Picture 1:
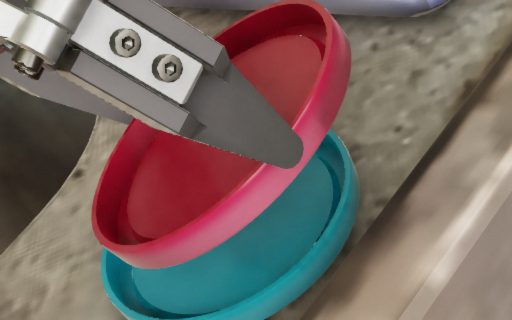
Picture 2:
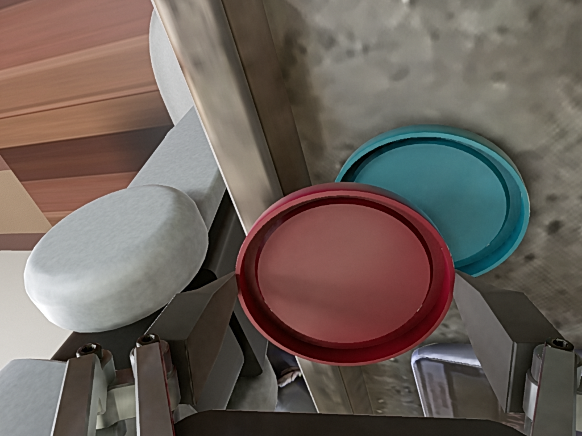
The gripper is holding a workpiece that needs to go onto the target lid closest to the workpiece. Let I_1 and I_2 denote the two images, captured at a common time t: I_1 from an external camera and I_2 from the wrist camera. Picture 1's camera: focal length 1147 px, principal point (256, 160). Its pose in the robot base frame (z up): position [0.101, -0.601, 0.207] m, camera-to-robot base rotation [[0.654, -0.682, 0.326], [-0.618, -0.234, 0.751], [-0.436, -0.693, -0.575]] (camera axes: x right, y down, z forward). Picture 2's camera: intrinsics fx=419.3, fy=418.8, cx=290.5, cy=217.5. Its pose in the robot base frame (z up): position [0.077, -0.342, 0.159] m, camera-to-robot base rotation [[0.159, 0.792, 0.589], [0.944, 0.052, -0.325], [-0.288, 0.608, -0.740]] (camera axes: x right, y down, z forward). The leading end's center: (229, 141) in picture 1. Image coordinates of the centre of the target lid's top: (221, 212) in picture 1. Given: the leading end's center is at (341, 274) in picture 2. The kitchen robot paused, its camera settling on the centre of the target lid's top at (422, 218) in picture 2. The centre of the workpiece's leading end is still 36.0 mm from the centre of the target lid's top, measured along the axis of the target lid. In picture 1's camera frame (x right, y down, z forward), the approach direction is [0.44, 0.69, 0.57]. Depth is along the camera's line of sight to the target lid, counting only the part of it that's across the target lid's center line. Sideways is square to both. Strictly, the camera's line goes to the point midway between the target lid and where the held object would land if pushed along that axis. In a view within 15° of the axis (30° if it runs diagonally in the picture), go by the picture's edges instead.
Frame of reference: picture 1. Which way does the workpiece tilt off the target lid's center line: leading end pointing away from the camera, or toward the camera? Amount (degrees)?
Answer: 8° toward
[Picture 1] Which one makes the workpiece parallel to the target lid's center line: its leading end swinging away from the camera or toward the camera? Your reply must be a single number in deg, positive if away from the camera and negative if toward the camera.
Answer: +8
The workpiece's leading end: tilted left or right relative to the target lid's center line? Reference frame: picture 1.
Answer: right
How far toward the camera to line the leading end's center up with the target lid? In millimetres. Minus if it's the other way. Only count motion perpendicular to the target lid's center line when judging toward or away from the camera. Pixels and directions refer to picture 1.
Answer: -25.4
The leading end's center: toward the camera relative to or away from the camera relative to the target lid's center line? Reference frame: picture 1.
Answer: toward
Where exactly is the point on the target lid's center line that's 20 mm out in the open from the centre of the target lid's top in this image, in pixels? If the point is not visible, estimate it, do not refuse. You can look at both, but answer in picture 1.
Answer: (189, 164)
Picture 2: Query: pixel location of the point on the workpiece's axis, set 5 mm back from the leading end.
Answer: (341, 282)
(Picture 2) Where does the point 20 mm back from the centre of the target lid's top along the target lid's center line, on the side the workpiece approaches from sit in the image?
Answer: (419, 248)
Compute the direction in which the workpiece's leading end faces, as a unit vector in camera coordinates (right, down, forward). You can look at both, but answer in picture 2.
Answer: [0.10, -0.48, 0.87]
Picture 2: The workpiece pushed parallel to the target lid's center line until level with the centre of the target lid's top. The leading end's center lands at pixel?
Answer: (357, 218)
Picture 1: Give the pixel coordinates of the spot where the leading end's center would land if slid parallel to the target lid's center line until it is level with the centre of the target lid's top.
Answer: (288, 233)
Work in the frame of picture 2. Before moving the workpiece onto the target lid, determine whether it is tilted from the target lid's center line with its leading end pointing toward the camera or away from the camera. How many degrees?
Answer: 11° away
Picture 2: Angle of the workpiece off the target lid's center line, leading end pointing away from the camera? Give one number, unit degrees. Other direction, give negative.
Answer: +11
